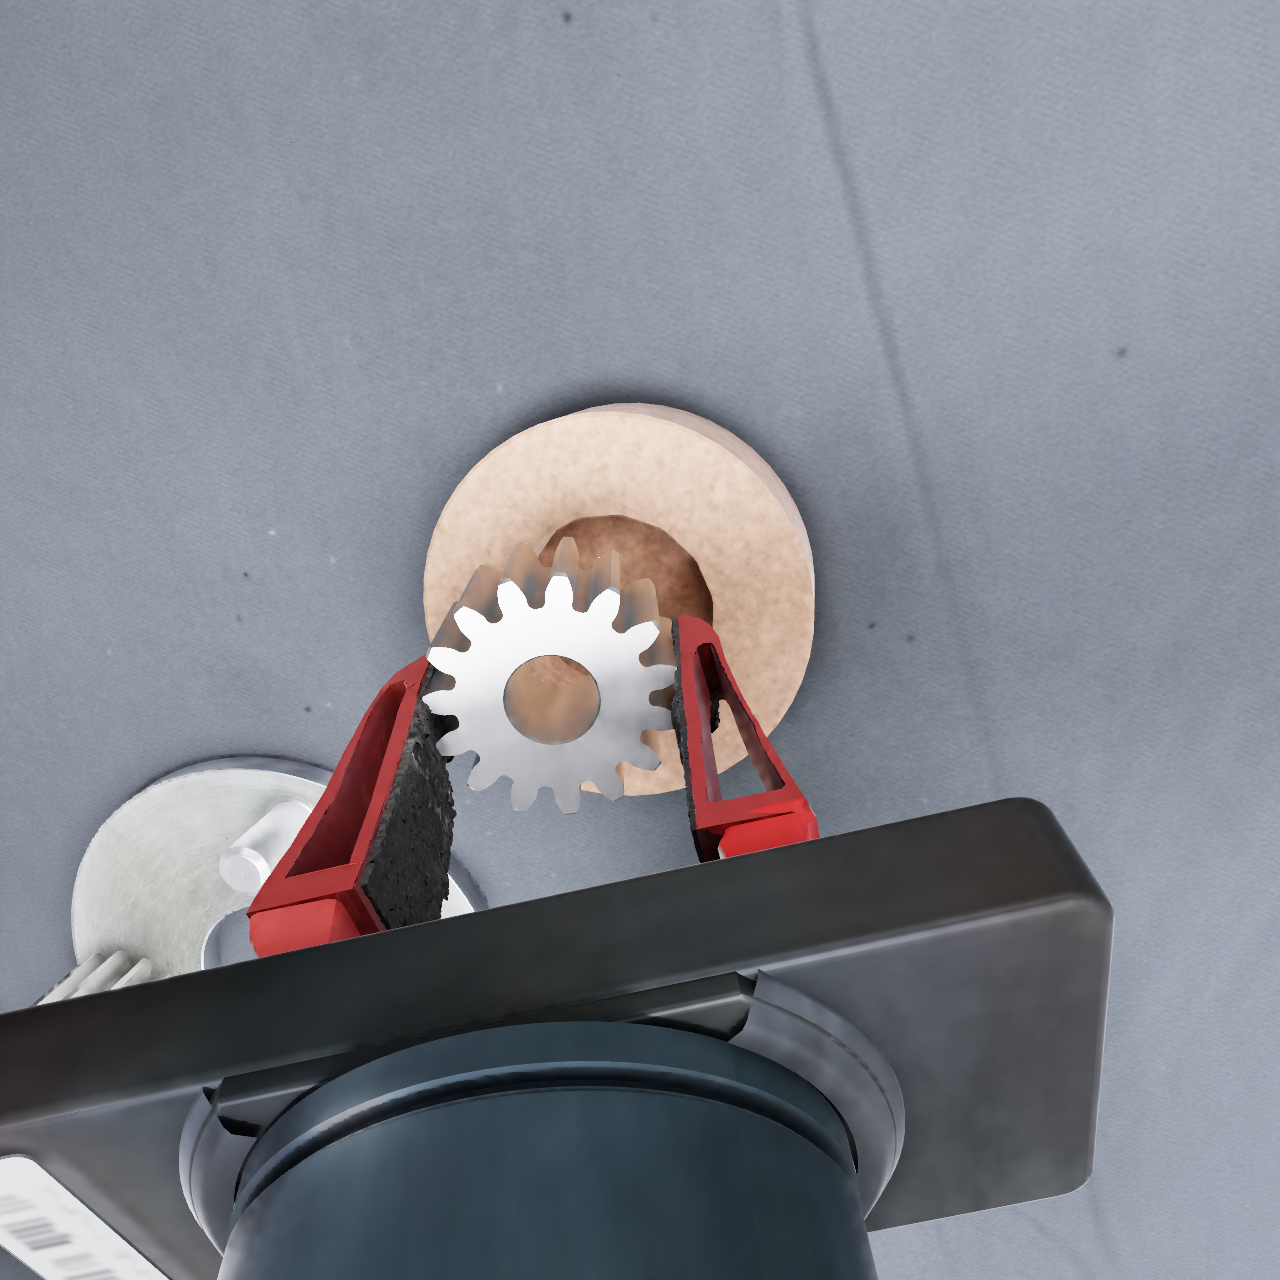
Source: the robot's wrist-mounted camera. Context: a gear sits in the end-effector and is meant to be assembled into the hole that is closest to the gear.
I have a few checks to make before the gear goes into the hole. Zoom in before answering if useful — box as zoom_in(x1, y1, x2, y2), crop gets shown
zoom_in(310, 350, 740, 780)
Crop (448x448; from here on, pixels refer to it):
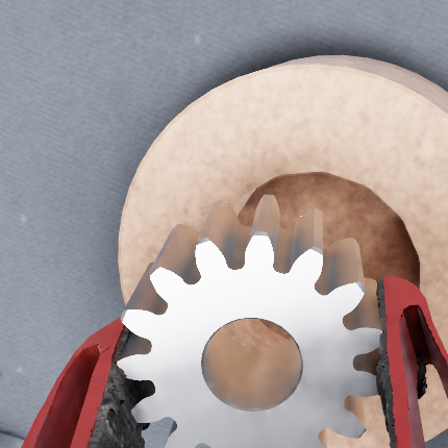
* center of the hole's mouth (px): (314, 277)
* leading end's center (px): (261, 309)
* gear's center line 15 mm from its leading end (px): (256, 340)
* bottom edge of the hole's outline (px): (315, 377)
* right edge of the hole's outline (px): (421, 282)
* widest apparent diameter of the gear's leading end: 236 px
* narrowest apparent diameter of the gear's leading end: 221 px
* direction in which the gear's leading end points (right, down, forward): [-0.03, -0.33, 0.94]
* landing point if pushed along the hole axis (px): (298, 263)
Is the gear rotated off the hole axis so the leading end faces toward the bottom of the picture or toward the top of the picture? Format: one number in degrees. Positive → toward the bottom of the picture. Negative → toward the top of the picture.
-1
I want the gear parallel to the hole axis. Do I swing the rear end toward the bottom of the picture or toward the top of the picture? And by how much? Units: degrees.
1° up
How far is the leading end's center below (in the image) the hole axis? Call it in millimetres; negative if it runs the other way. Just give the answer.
-2.8
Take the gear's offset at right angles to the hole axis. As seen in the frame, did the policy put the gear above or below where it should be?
Above
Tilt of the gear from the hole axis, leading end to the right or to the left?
left
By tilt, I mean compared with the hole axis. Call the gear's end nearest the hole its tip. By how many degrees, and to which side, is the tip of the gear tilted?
11° to the left
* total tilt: 11°
